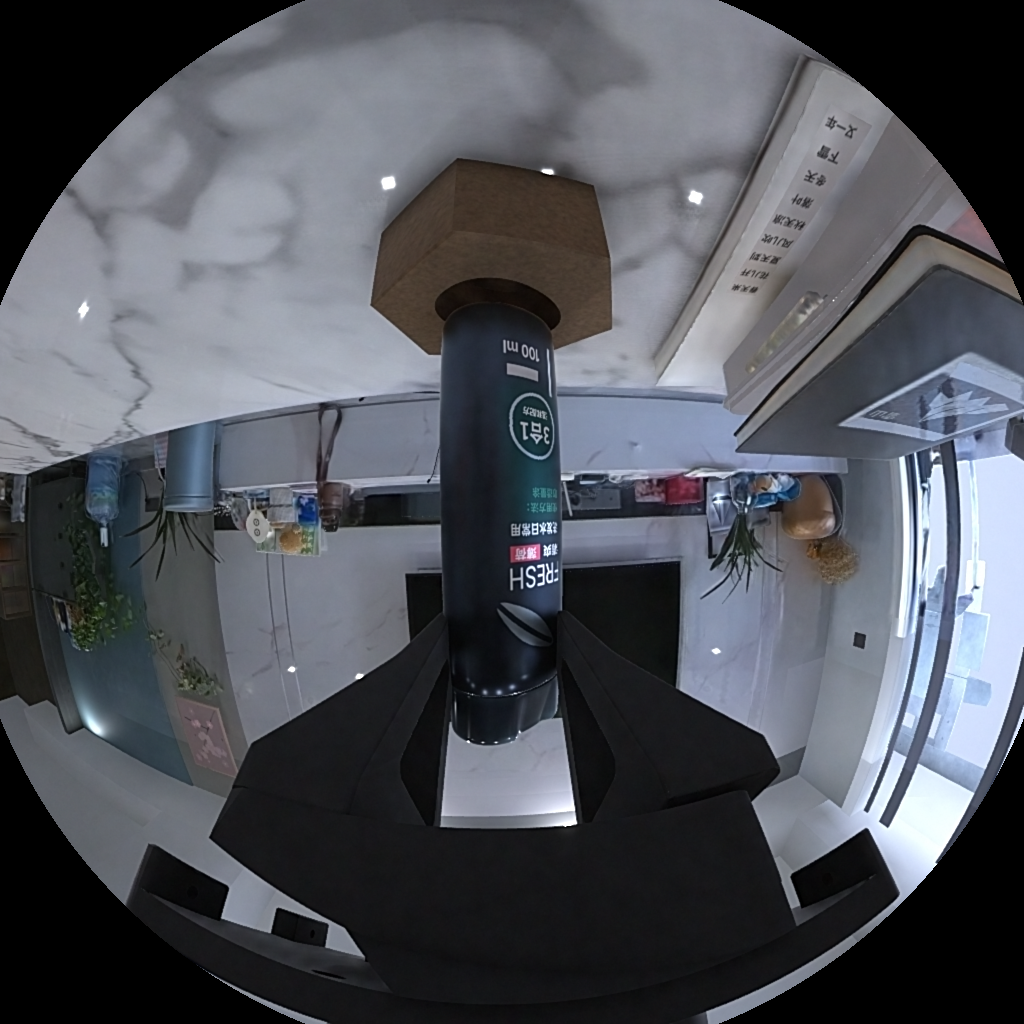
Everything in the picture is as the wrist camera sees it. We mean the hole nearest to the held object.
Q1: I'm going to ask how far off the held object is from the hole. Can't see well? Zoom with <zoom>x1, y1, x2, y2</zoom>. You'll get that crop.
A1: <zoom>250, 180, 830, 760</zoom>
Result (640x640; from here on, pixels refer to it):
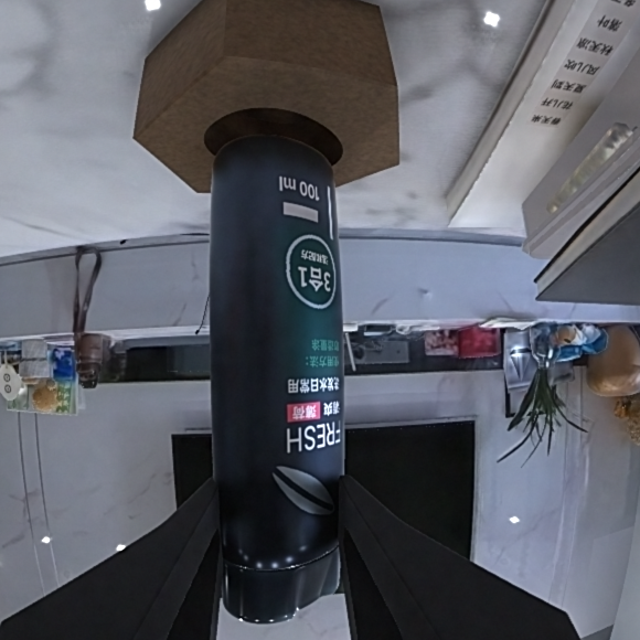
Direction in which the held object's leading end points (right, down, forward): [-0.02, -1.00, 0.01]
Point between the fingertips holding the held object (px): (280, 493)
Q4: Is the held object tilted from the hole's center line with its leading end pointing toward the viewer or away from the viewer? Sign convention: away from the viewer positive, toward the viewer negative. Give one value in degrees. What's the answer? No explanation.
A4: -1
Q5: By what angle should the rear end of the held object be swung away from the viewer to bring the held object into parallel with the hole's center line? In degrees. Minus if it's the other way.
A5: -1
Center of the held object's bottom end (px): (275, 158)
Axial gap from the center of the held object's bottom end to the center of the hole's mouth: 1.9 mm
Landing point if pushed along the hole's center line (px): (274, 153)
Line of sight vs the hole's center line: 58°
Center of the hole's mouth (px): (276, 146)
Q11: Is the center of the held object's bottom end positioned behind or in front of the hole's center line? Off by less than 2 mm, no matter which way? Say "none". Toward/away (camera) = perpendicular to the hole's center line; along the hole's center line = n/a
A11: Behind
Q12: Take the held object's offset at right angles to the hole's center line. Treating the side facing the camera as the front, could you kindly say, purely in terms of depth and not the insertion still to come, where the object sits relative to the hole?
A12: Behind it
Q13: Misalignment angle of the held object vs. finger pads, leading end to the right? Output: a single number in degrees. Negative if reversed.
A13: -1
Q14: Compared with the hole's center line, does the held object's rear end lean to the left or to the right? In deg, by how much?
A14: Left, 1°
